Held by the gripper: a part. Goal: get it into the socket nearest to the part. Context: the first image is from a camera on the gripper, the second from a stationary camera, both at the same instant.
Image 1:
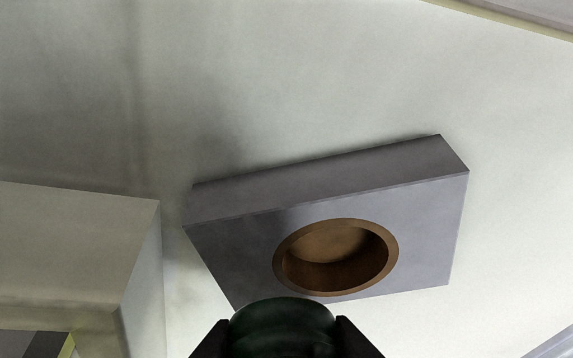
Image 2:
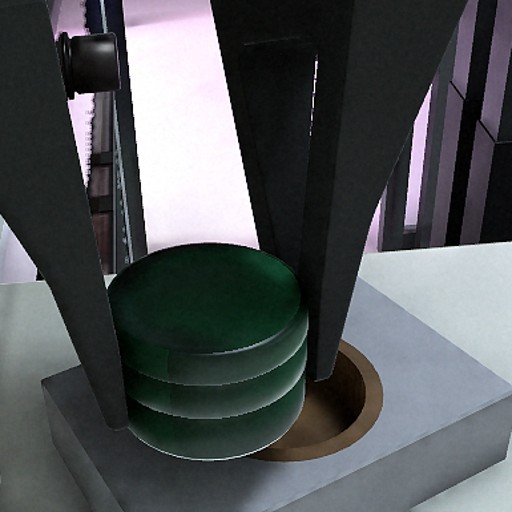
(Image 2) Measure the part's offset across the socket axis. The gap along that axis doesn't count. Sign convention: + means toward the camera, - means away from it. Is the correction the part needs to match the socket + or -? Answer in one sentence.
The correction is -.
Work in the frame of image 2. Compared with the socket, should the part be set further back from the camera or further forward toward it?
Further back
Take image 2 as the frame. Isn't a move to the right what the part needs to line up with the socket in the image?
Yes
